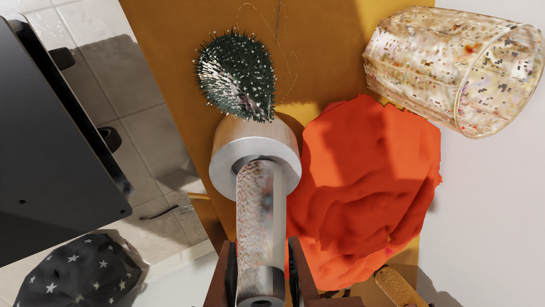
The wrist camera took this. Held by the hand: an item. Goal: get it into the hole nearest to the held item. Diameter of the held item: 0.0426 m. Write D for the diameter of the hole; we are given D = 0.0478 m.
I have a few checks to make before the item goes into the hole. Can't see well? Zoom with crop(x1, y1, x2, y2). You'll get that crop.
crop(120, 57, 370, 307)
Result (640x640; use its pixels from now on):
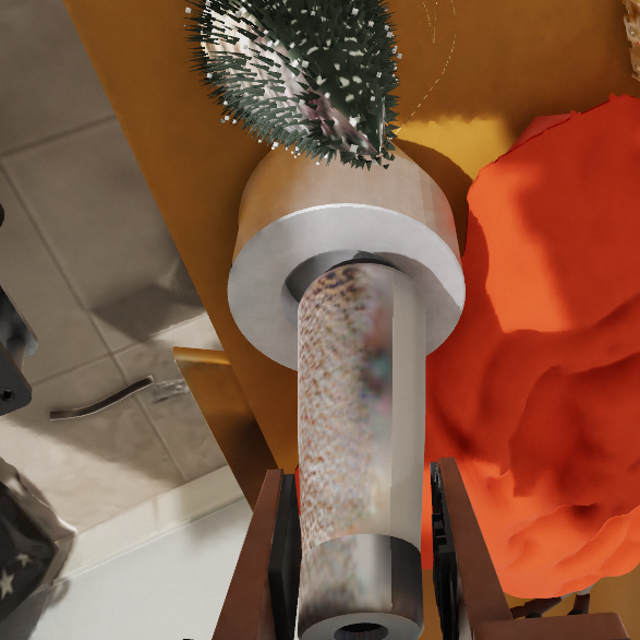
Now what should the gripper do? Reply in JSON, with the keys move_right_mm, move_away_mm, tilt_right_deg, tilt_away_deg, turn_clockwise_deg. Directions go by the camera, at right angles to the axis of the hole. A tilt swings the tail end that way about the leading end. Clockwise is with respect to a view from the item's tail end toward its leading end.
{"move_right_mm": -5.2, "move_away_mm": 10.1, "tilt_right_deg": 0, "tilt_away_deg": -4, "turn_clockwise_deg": 0}
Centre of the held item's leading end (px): [362, 290]
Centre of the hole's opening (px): [347, 301]
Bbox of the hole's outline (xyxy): [280, 249, 413, 347]
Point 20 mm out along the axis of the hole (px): [346, 341]
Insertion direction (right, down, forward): [-0.04, -0.63, 0.78]
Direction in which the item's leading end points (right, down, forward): [-0.03, -0.68, 0.73]
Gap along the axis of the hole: 0.5 cm
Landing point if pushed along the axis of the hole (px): [362, 280]
